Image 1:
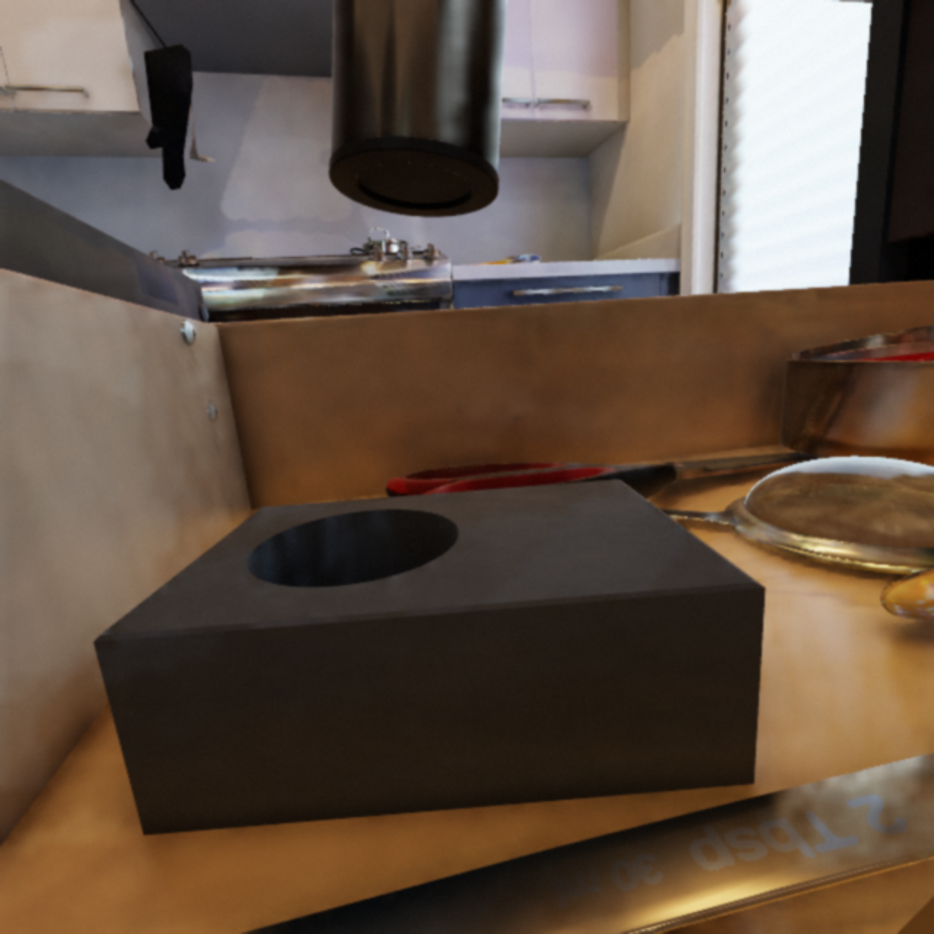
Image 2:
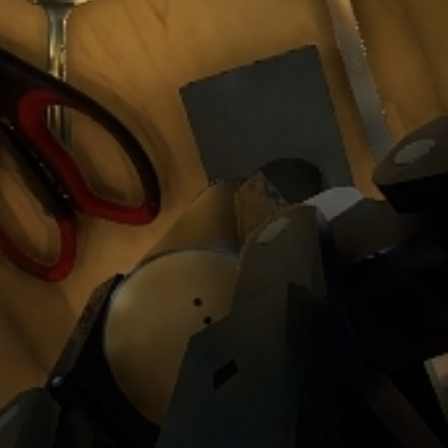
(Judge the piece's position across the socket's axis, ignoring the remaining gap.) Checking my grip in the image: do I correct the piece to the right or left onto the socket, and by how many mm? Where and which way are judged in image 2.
Right, 19.8 mm

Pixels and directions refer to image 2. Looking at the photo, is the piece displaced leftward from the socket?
Yes

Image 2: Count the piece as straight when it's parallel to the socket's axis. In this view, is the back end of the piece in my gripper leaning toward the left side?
Yes

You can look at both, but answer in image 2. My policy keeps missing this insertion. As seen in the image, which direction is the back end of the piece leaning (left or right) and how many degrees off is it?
Left, 4 degrees

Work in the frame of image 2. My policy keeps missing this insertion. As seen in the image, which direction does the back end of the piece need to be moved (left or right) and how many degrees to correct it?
Right, 4 degrees

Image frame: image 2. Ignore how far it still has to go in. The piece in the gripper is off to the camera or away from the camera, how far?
To the camera, 15.6 mm.

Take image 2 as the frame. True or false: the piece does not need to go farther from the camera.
False

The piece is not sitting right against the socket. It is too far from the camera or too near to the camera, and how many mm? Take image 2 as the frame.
Too near to the camera, by 15.6 mm.

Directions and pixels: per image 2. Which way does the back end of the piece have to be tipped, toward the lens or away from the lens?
Away from the lens
